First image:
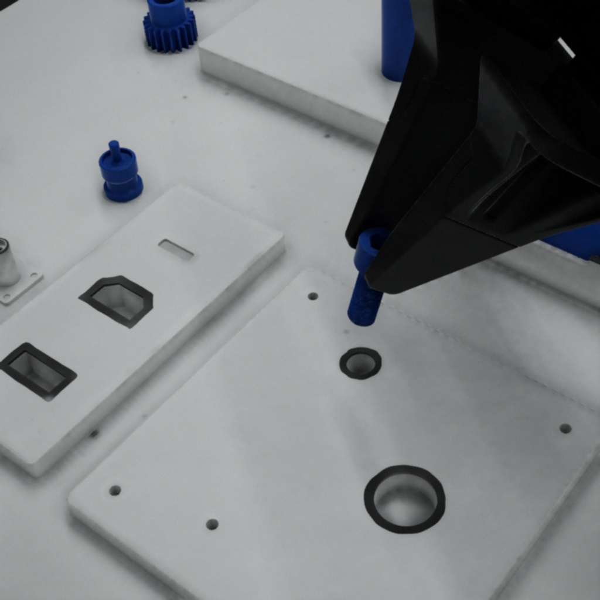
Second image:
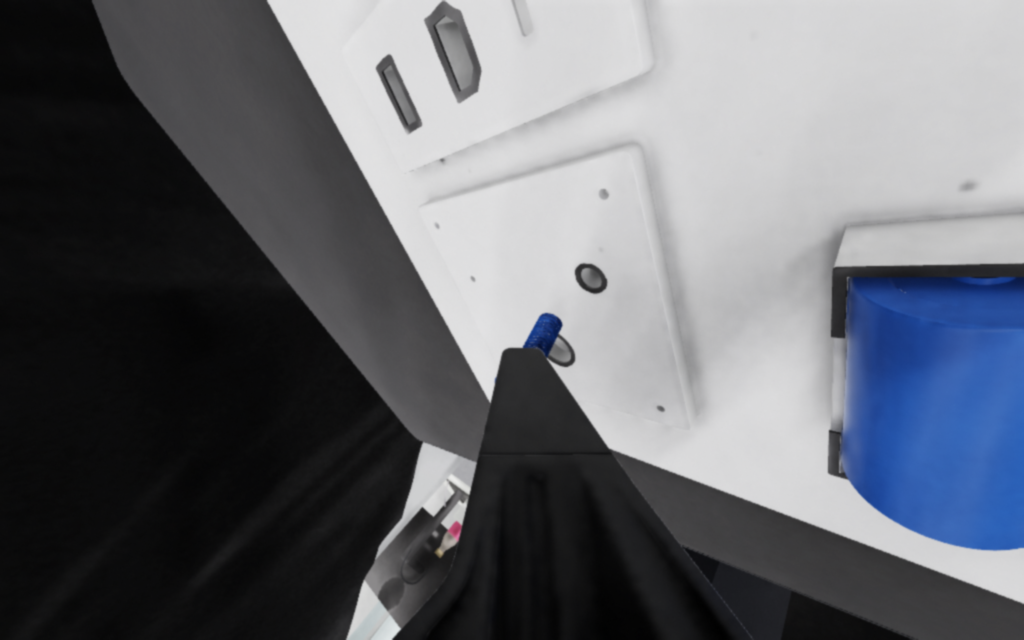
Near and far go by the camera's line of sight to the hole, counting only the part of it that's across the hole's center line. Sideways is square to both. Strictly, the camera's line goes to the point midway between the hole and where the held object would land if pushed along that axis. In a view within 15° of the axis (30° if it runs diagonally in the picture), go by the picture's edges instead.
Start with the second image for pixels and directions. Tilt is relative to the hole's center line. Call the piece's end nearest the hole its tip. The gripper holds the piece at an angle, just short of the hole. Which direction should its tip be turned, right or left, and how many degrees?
Right, 12.5 degrees

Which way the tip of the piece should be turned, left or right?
It should be turned to the right.

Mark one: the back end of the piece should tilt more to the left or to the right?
left

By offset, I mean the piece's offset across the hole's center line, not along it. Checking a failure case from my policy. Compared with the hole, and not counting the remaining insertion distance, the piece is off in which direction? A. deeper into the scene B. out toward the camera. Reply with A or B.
A

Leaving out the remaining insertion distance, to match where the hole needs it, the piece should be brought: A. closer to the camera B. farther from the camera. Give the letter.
A
